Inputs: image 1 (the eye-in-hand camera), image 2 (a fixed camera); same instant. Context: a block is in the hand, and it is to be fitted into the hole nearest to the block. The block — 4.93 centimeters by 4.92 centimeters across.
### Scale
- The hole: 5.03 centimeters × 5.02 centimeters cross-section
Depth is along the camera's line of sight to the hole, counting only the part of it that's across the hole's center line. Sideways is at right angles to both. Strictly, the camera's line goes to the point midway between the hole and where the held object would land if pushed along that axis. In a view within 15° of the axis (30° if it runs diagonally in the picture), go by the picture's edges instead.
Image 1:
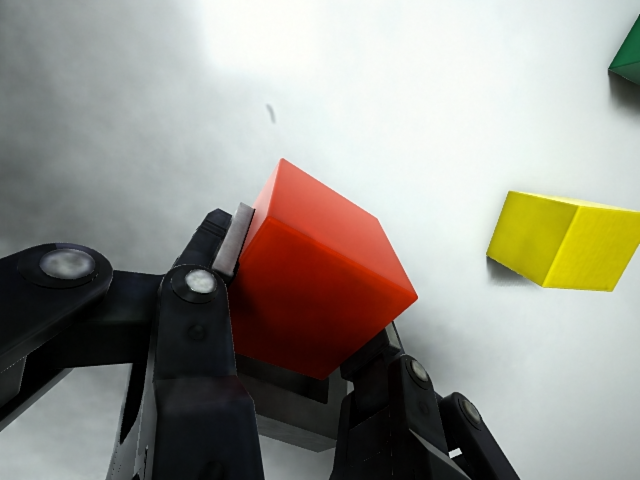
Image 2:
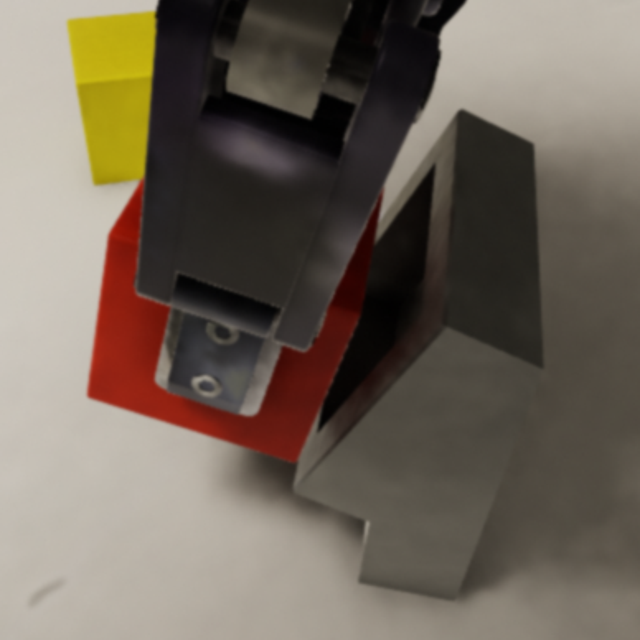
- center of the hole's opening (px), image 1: [284, 324]
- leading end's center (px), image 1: [269, 307]
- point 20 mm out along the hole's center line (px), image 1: [307, 301]
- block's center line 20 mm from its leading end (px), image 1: [295, 275]
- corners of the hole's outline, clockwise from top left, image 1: [250, 259], [335, 302], [327, 405], [204, 359]
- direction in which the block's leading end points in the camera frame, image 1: [-0.56, 0.71, 0.42]
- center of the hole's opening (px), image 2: [376, 297]
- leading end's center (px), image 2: [343, 316]
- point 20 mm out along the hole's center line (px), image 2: [300, 263]
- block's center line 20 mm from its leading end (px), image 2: [259, 289]
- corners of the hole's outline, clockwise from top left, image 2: [436, 161], [420, 314], [316, 434], [345, 284]
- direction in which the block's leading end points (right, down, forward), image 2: [0.95, 0.31, 0.02]
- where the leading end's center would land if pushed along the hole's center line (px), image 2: [372, 329]
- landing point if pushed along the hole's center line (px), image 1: [262, 315]

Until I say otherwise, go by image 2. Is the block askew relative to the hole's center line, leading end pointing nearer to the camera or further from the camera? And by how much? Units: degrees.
8° nearer

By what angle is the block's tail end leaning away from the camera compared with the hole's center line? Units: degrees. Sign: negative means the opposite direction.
8

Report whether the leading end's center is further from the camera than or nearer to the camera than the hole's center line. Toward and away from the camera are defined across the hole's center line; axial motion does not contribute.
nearer

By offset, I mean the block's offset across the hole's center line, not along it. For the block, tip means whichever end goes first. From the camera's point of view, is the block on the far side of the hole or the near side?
The near side

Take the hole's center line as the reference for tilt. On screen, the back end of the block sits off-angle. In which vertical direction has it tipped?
Down

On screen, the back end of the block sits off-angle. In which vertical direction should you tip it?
Up

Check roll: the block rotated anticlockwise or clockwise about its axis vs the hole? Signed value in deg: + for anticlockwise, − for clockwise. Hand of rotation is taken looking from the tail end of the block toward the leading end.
5
